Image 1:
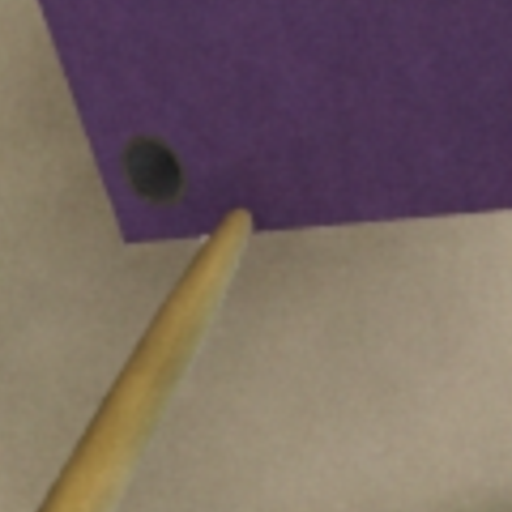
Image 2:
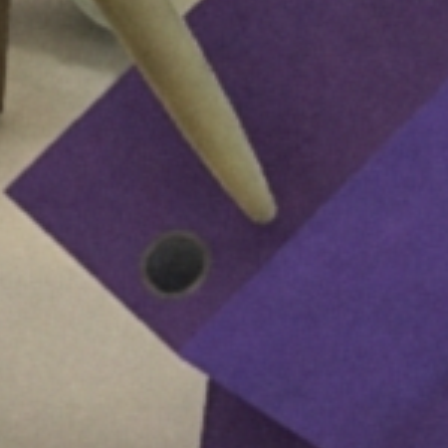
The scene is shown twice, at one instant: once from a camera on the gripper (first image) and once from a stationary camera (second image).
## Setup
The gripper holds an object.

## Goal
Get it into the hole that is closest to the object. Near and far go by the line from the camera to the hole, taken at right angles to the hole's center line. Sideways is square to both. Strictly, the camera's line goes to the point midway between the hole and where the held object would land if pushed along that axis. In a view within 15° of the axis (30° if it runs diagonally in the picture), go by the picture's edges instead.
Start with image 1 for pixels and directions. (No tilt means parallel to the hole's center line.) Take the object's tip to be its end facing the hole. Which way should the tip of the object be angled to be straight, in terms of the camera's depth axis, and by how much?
Toward the camera, 3.0°
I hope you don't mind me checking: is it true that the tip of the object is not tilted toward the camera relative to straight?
Yes
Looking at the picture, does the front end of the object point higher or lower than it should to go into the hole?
higher
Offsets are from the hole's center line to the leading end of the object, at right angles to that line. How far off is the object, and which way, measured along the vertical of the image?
7.6 mm toward the bottom
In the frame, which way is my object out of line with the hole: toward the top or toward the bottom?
bottom
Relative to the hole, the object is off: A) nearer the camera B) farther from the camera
A
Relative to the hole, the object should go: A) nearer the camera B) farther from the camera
B
